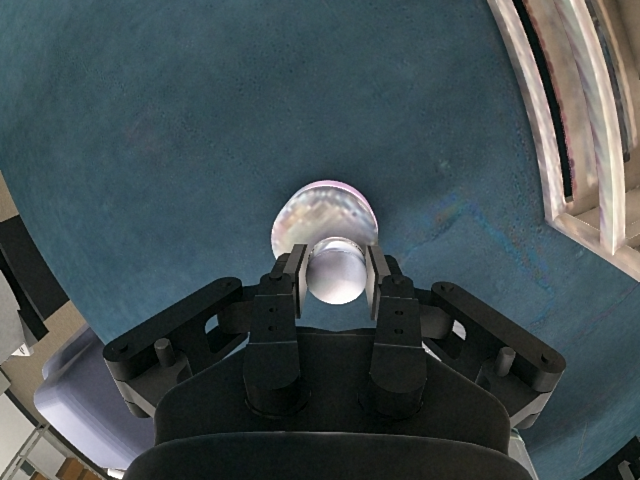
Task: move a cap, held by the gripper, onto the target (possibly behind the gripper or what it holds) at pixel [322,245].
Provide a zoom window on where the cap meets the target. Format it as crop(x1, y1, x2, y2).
crop(210, 140, 440, 370)
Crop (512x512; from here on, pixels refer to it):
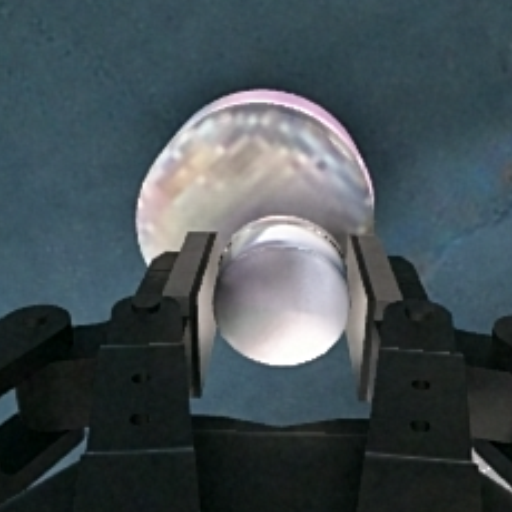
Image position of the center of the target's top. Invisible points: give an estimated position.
[249, 233]
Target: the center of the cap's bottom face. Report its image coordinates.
[282, 271]
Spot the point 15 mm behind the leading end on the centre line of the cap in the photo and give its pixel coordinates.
[281, 300]
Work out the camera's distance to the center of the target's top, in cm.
16.9 cm
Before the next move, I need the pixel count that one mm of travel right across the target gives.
4.1
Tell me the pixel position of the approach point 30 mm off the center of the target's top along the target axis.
[241, 288]
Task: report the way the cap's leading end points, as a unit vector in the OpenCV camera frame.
[0.07, -0.35, 0.93]
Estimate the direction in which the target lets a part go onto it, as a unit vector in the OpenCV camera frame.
[0.06, -0.36, 0.93]
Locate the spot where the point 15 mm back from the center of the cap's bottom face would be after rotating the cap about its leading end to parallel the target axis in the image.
[281, 300]
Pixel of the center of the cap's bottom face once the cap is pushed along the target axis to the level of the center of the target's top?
[282, 258]
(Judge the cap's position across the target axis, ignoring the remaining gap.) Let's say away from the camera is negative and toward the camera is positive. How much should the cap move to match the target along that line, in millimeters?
+5.9 mm
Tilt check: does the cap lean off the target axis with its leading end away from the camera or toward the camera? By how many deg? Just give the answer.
0°
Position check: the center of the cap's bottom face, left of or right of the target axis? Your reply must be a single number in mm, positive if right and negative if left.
8.7
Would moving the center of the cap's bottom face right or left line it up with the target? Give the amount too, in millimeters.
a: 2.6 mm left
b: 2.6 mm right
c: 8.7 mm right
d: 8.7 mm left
d
